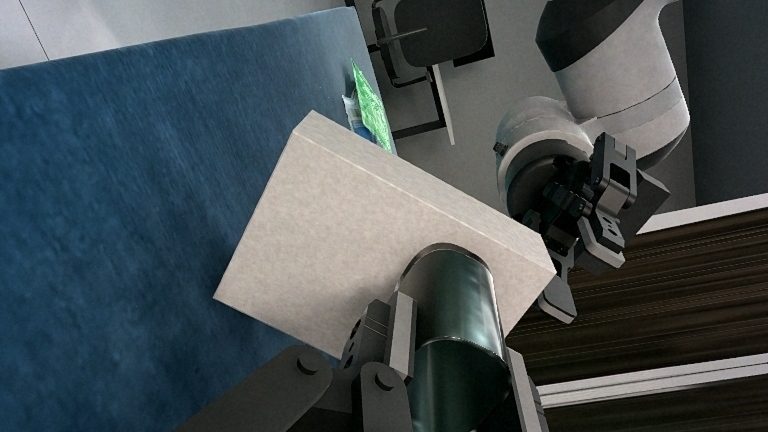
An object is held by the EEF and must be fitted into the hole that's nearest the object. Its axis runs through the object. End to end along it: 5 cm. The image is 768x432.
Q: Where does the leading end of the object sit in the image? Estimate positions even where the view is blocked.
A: [442, 294]
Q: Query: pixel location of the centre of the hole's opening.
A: [441, 289]
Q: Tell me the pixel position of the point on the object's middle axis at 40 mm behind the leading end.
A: [444, 369]
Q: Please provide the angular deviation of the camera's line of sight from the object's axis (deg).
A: 33°
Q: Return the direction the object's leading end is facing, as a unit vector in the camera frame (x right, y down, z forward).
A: [0.09, -0.42, 0.90]
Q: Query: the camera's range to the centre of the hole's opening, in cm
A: 20.9 cm
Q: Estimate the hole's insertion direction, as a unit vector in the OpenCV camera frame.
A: [0.08, -0.40, 0.91]
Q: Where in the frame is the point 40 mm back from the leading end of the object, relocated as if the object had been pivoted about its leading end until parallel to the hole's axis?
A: [445, 366]
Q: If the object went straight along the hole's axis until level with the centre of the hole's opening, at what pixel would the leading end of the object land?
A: [442, 278]
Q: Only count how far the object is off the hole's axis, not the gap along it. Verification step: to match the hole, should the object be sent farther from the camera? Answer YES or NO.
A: YES
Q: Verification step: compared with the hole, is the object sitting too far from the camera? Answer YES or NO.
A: NO
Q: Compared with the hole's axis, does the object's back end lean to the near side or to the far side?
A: far side
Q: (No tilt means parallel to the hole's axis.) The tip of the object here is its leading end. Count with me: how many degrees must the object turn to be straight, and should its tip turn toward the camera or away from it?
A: 2 degrees, away from the camera.
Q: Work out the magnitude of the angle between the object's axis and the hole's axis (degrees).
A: 2°
